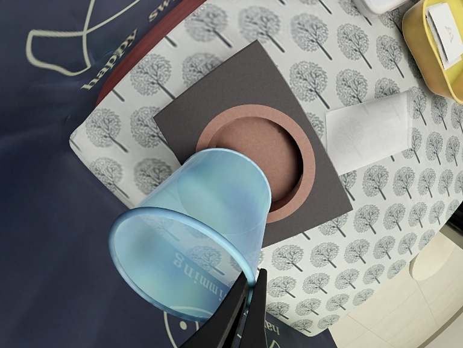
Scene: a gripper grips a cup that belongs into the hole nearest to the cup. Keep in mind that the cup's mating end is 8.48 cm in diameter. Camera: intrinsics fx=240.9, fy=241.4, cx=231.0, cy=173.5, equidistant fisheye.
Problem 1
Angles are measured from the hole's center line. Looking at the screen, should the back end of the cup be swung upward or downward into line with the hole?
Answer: upward
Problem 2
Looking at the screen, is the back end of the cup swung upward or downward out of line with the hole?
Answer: downward
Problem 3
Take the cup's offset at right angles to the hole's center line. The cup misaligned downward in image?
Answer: Yes
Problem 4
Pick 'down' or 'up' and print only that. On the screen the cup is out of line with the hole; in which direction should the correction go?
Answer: up
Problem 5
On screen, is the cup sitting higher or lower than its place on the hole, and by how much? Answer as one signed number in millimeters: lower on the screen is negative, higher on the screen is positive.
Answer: -23 mm
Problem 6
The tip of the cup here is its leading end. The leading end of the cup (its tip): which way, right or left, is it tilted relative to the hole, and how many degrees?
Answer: Left, 3°
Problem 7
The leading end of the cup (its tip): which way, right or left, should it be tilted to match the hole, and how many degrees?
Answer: Right, 3°
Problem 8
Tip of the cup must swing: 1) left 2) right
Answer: 2
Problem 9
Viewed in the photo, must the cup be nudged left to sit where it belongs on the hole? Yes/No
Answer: No
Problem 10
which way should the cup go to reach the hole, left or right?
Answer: right
